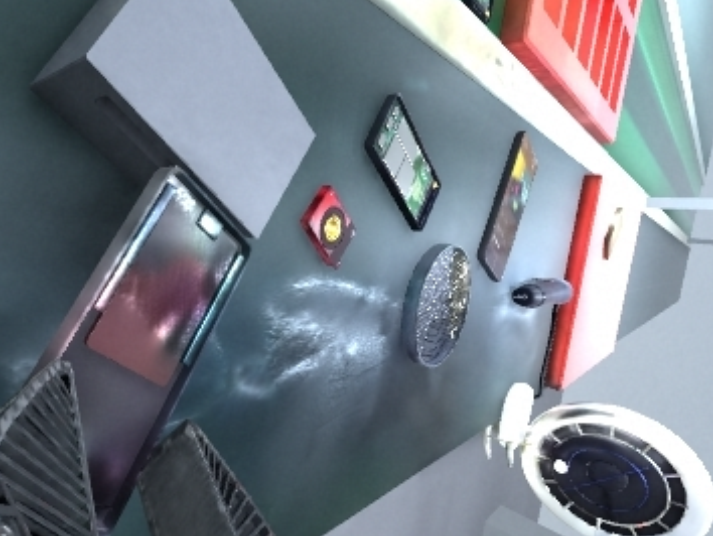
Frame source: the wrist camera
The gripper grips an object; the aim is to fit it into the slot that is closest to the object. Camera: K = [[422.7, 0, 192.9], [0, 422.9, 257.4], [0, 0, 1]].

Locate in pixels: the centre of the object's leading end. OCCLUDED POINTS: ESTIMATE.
(212, 208)
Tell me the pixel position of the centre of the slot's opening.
(154, 153)
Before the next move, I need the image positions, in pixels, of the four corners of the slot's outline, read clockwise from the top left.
(91, 100), (106, 94), (207, 200), (190, 199)
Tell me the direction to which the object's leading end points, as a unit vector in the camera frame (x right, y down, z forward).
[0.47, -0.84, 0.27]
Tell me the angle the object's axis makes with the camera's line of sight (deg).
67
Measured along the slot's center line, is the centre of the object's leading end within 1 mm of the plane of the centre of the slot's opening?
No
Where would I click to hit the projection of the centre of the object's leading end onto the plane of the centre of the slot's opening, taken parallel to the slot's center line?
(220, 193)
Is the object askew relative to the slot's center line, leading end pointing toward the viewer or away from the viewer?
Away
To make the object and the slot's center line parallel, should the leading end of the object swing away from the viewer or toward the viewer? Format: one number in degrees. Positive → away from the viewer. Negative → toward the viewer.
-2
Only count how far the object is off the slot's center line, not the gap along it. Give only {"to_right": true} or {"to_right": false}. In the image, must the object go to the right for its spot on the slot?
{"to_right": false}
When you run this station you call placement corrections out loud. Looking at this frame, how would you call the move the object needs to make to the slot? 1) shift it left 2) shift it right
1
